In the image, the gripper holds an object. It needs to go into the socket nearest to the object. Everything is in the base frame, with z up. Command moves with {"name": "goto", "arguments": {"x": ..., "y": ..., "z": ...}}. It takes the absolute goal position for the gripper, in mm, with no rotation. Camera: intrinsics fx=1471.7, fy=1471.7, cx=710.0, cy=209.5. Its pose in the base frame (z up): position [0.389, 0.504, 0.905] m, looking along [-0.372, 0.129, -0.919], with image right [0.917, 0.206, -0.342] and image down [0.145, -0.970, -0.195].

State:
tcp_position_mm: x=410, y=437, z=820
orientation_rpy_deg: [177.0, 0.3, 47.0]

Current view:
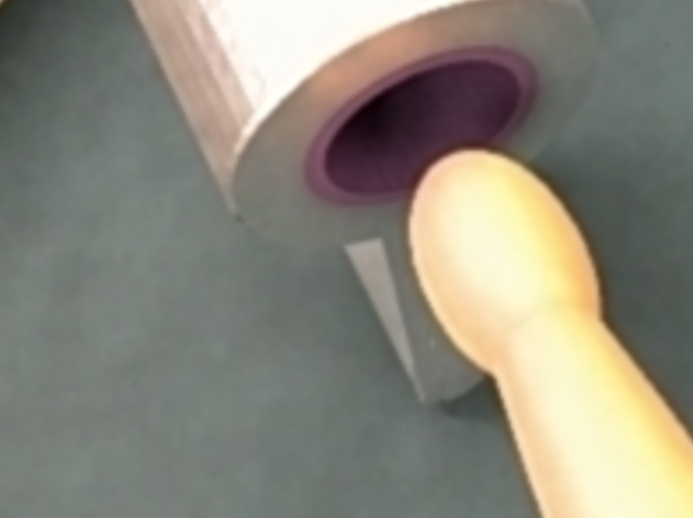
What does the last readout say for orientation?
[177.0, 0.3, 47.0]
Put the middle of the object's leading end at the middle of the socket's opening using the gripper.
{"name": "goto", "arguments": {"x": 407, "y": 440, "z": 820}}
